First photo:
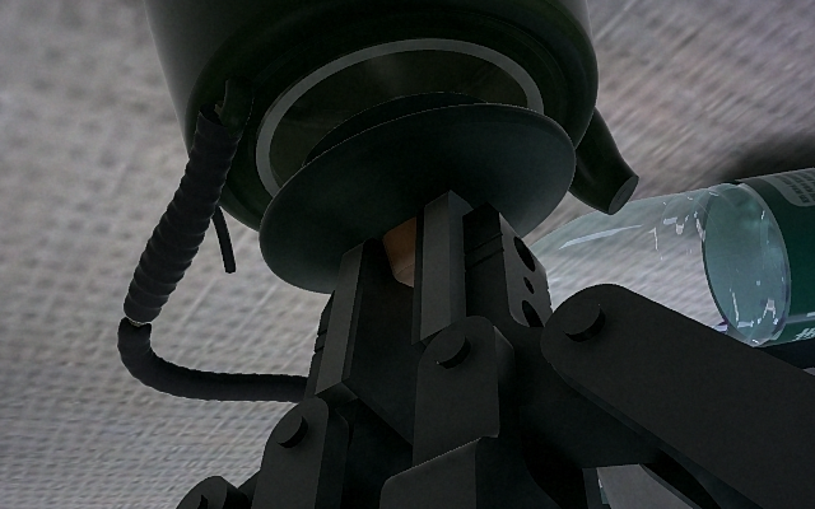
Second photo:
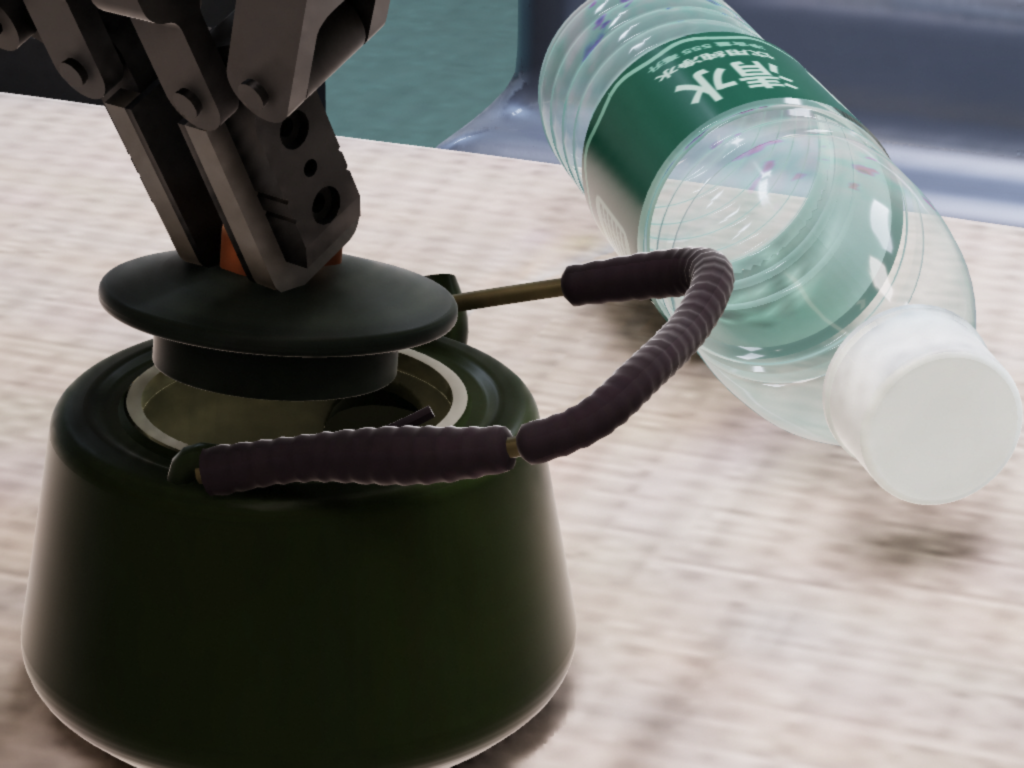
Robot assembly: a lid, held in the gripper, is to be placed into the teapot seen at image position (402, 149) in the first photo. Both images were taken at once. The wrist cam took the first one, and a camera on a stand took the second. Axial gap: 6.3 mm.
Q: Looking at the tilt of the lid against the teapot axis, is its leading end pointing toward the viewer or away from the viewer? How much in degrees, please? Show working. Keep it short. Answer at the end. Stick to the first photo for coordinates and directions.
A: Leading end at (403, 162)
10 mm back along its center line: (417, 204)
If it were straight, that would be at (413, 203)
The difference has a component of 3.0 px away from the viewer
At about 2.97 px/mm, that's 3.0 / 2.97 = 1.0 mm
Its rear end leans asin(1.0 / 10) = 6° that way, so its leading end points toward the viewer
So: Toward, 6 degrees
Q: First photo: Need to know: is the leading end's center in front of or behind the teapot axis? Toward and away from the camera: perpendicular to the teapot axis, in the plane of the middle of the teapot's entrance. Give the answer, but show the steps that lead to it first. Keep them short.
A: The first photo: leading end at (403, 162), teapot at (402, 149)
The second photo: leading end at (274, 366), teapot at (297, 395)
Let g be the gap along the axis, d the offset away from the first photo's camera, and s the offset to the right in the first photo
s ≈ -0.5 mm
In the first photo it looks 2.4 mm out along the axis: 0.79 g + 0.62 d = 2.4
In the second photo it looks -3.8 mm across the axis (right is positive): 0.96 d - 0.29 s = -3.8
Solving: g = 6.3 mm, d = -4.1 mm
So: In front
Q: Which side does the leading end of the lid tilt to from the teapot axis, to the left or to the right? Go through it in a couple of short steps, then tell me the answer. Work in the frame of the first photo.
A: Leading end at (403, 162)
10 mm back along its center line: (417, 204)
If it were straight, that would be at (413, 203)
The difference has a component of 4.5 px to the right
At about 5.27 px/mm, that's 4.5 / 5.27 = 0.9 mm
Its rear end leans asin(0.9 / 10) = 5° that way, so its leading end points to the left
So: Left
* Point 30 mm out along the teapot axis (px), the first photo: (432, 274)
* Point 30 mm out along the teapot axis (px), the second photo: (295, 233)
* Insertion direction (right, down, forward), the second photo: [-0.01, 0.92, 0.39]
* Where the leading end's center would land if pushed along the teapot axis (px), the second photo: (275, 399)
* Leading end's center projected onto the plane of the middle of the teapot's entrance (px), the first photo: (397, 137)
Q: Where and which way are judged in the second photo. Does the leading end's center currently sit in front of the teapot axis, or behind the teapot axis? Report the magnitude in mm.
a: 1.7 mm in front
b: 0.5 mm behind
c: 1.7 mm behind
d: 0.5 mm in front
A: a
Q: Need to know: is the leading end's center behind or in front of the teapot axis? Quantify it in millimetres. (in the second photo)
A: In front, 1.7 mm
